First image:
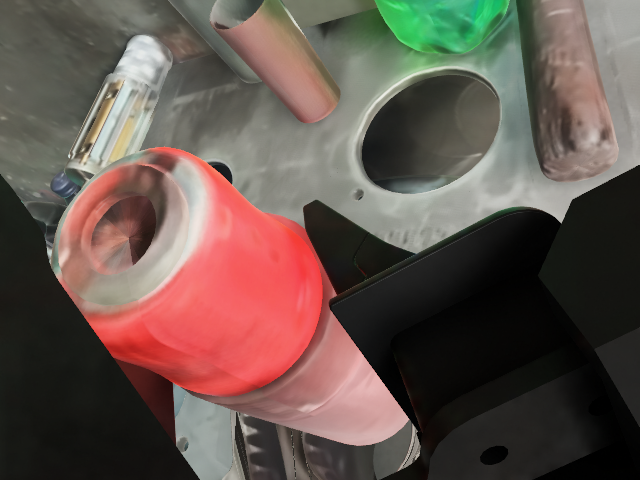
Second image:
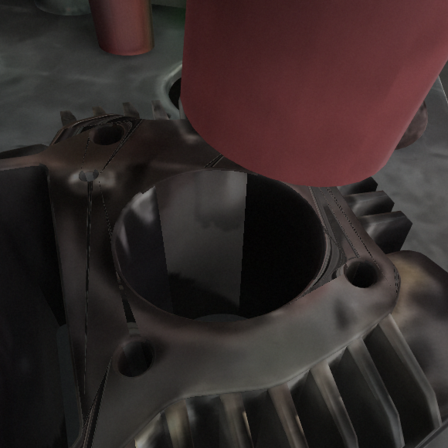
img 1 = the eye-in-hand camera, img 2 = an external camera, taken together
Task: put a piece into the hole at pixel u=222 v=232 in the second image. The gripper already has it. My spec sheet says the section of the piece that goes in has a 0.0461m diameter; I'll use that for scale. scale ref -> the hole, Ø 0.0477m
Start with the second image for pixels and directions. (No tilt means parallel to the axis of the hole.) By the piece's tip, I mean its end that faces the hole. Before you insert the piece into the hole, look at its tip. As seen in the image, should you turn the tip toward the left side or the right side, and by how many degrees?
The right side, 8 degrees
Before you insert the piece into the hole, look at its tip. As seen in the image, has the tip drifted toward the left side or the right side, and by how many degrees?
The left side, 8 degrees
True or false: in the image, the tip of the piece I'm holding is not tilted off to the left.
False
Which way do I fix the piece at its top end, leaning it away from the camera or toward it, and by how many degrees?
Away from the camera, 4°
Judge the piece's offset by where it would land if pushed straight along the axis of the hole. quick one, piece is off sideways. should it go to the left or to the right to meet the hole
to the left
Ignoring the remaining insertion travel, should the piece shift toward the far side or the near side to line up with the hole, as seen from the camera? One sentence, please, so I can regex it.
It should shift toward the near side.
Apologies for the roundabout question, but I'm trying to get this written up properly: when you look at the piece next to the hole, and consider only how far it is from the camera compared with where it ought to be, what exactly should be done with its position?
Move it closer to the camera
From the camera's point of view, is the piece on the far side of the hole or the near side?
The far side
